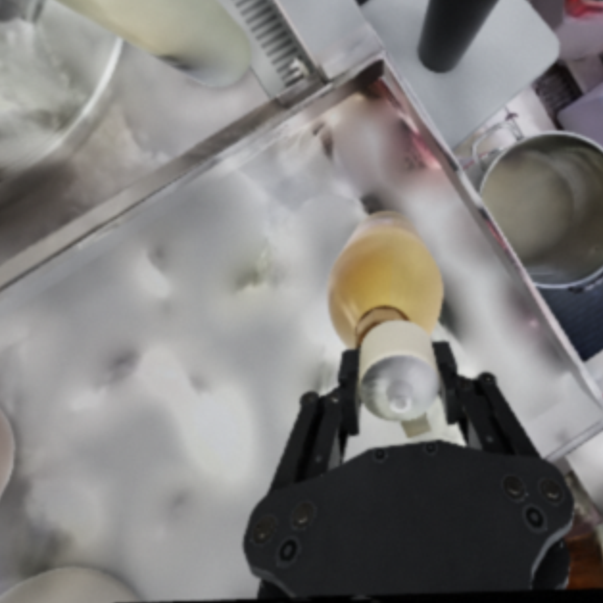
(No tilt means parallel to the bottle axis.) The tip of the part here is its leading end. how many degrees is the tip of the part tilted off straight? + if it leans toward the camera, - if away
+11°
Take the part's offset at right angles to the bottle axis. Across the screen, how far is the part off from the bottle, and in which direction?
6.6 mm to the right
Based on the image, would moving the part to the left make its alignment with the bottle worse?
No
